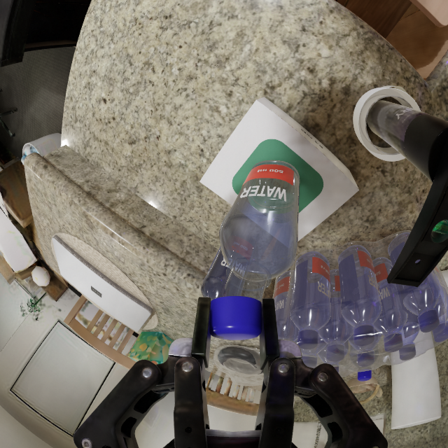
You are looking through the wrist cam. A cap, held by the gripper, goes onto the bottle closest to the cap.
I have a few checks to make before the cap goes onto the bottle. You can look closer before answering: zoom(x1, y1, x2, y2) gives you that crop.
zoom(180, 250, 280, 350)
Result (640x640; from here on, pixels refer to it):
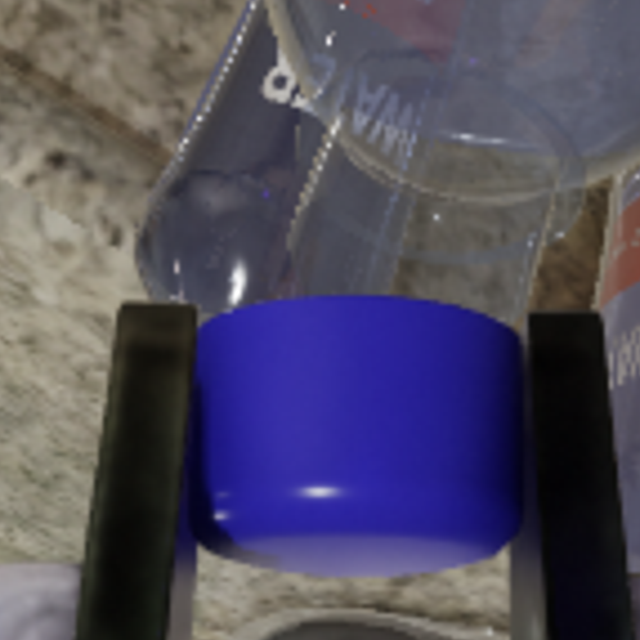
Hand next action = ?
Swing the cap's rear end 16° left and 13° to the near side, pivoting on its leading end. Shift the cap 2.1 mm right and 3.6 mm to the far side. Then slide it straight on.
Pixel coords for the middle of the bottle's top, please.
(404, 272)
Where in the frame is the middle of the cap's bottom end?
(355, 349)
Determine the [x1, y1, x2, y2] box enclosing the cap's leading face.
[190, 292, 522, 394]
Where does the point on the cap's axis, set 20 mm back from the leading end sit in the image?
(351, 558)
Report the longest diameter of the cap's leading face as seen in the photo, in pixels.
333 px
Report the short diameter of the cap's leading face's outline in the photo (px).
102 px
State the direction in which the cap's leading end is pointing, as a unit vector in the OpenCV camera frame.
[0.04, -0.78, 0.62]
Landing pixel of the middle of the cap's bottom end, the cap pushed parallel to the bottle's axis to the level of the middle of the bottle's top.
(390, 246)
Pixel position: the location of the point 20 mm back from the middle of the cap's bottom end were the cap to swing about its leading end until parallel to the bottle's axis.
(292, 532)
